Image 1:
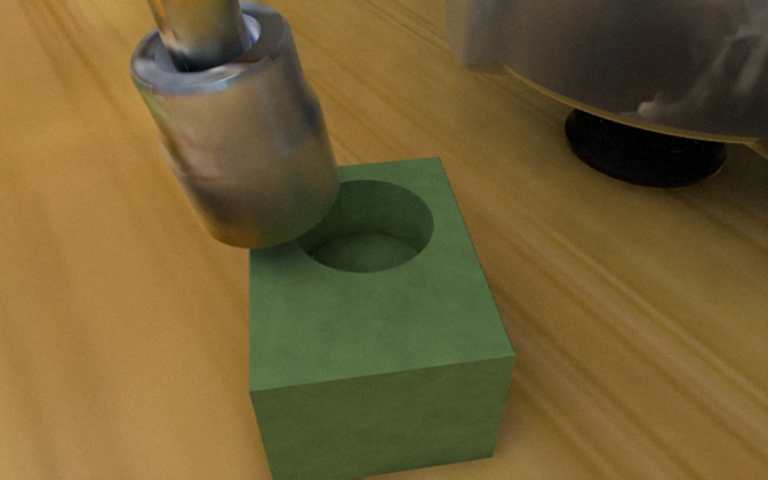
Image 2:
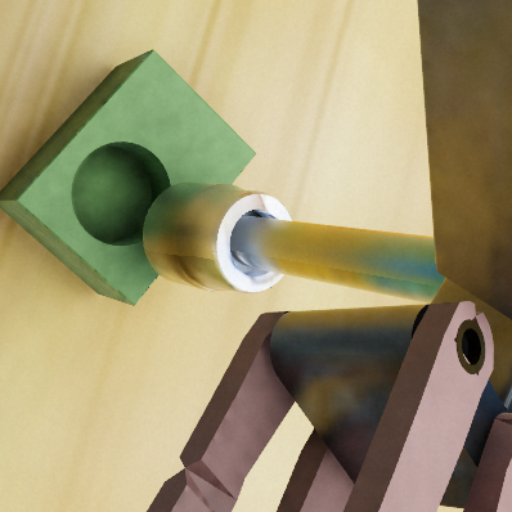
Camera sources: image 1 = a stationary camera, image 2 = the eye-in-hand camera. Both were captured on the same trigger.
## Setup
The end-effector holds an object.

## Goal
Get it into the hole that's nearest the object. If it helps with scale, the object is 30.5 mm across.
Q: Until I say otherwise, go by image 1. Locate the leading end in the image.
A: (269, 194)
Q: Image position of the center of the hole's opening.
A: (363, 222)
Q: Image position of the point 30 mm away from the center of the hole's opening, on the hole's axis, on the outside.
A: (360, 106)
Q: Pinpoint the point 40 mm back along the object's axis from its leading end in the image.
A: (198, 18)
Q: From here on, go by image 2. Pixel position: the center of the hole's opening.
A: (122, 193)
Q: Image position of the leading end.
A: (185, 232)
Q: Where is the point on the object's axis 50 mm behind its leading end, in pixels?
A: (290, 247)
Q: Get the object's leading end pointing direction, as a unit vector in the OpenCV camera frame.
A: [-0.59, 0.03, 0.81]
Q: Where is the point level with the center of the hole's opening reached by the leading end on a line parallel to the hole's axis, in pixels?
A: (171, 231)
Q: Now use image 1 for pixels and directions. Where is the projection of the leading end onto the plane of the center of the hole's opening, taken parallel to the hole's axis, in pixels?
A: (276, 237)
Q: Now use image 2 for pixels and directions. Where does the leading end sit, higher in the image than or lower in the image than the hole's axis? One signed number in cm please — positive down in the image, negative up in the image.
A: 1.12
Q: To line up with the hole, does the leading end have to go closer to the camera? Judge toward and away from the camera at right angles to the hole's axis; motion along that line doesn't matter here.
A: Yes
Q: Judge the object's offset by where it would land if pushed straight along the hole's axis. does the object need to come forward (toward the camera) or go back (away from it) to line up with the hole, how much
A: forward, 16.5 mm
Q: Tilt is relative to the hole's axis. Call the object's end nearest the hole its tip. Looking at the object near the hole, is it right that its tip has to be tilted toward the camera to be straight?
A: No
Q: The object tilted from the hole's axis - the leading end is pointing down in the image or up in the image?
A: Up
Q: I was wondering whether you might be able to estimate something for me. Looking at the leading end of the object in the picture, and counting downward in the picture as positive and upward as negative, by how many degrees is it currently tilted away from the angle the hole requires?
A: -2.4°
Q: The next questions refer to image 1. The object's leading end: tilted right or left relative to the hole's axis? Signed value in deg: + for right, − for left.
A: 9.0
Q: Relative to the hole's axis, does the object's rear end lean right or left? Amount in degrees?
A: Left, 9.0°
